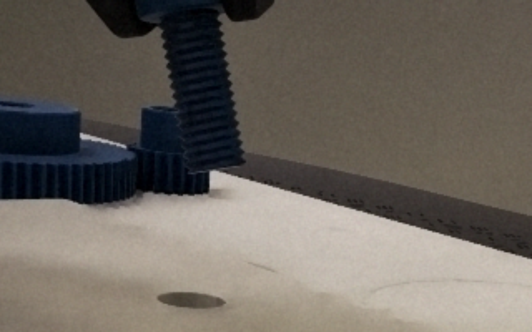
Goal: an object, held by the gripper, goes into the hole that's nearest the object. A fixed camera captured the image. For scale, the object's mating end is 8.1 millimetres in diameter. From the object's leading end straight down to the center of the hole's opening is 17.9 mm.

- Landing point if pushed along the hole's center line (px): [209, 300]
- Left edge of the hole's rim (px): [157, 297]
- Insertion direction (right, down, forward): [-0.11, 0.95, 0.30]
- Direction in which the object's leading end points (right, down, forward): [0.15, 0.97, 0.18]

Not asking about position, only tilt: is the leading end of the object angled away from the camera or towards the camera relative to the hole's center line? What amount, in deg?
9 degrees towards
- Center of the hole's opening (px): [191, 299]
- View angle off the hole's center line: 76 degrees
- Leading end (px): [216, 169]
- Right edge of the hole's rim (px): [224, 301]
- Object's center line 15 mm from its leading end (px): [195, 54]
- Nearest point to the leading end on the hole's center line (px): [198, 168]

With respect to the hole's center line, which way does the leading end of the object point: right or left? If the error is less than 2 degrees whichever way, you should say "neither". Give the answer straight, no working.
Right

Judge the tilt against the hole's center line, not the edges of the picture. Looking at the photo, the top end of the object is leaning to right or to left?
left
